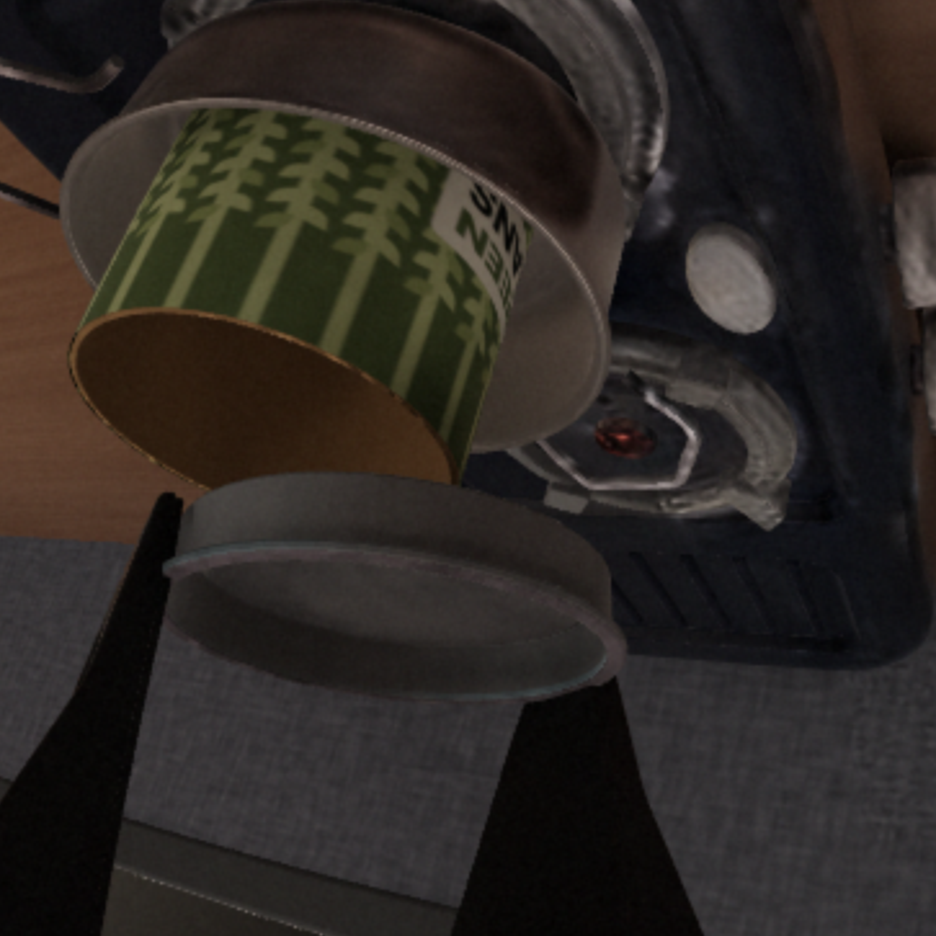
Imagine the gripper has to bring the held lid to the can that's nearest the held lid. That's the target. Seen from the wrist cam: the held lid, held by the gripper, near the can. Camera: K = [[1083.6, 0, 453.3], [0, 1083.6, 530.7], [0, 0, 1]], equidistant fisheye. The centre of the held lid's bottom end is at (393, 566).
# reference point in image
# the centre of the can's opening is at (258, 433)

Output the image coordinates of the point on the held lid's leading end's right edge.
(596, 604)

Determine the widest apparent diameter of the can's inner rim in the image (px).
398

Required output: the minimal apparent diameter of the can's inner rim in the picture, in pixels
166

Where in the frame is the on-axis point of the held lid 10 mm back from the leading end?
(383, 636)

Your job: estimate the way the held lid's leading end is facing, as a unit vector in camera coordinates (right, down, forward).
[0.11, -0.92, 0.38]

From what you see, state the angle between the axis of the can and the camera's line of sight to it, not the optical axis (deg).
66

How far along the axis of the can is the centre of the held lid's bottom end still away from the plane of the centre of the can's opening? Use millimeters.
17.5 mm

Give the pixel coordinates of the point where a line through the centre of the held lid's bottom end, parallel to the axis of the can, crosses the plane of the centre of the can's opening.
(428, 455)

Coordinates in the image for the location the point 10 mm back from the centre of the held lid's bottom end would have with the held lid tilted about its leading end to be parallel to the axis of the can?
(371, 634)

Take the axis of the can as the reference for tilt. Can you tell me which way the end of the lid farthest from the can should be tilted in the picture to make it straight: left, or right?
Left

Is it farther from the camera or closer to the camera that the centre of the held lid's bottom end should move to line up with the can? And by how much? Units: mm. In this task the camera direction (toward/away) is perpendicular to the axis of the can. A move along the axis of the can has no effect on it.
12.6 mm farther

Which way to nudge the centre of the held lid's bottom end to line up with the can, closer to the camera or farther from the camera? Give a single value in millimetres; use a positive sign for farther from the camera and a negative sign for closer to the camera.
12.6

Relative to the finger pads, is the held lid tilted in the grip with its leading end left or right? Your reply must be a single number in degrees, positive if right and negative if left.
0
